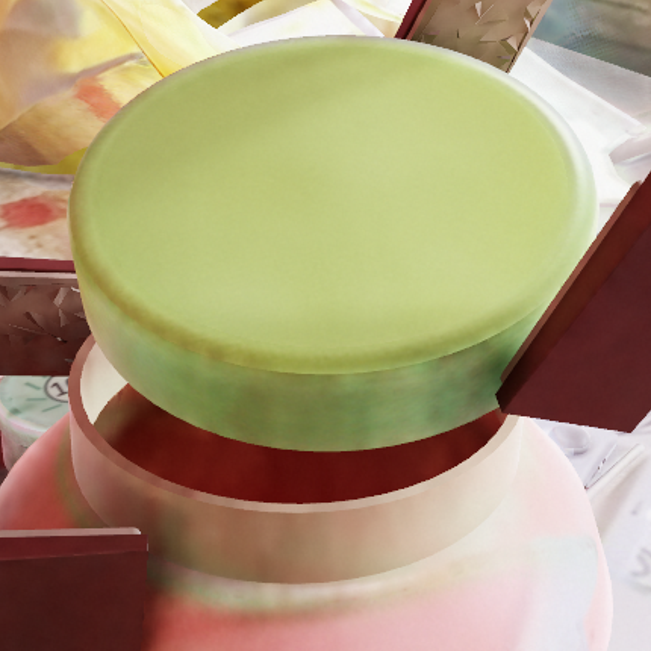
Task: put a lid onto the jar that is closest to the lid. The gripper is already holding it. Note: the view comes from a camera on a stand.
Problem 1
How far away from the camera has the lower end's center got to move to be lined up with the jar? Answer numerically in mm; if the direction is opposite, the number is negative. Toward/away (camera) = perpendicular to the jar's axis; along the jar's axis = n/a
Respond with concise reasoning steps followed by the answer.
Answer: Lower end at [339, 249], jar at [302, 367]
Gap along the axis ≈ 22.7 mm
Pushed straight on, it lands at [335, 365]
Its miss has a component of 2.7 px farther from the camera
Scale that way ≈ 3.09 px/mm
Offset = 2.7 / 3.09 = 0.9 mm
So: -0.9
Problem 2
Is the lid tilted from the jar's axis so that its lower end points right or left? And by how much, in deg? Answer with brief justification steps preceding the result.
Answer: Lower end at [339, 249]
10 mm back along its center line: [338, 204]
If it were straight, that would be at [342, 195]
The difference has a component of 3.5 px left
At about 6.14 px/mm, that's 3.5 / 6.14 = 0.6 mm
Its upper end leans asin(0.6 / 10) = 3° that way, so its lower end points right
So: Right, 3°
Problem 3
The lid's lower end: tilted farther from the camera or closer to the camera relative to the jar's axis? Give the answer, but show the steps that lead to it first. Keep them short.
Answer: If it were straight, the lid would be seen about 63° from end-on
It's seen about 47° from end-on
Its upper end leans 63 - 47 = 16° closer to the camera, so its lower end points farther from the camera
So: Farther
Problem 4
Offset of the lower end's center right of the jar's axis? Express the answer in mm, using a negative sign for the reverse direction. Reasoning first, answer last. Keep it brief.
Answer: Lower end at [339, 249], jar at [302, 367]
Gap along the axis ≈ 22.7 mm
Pushed straight on, it lands at [335, 365]
Its miss has a component of 32.3 px right
Scale that way ≈ 5.76 px/mm
Offset = 32.3 / 5.76 = 5.6 mm
So: 5.6
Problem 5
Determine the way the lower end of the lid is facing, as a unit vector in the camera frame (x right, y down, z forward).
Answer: [-0.04, 0.76, 0.65]
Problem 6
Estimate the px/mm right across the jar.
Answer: 5.8
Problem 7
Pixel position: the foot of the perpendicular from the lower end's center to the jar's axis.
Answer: [306, 250]
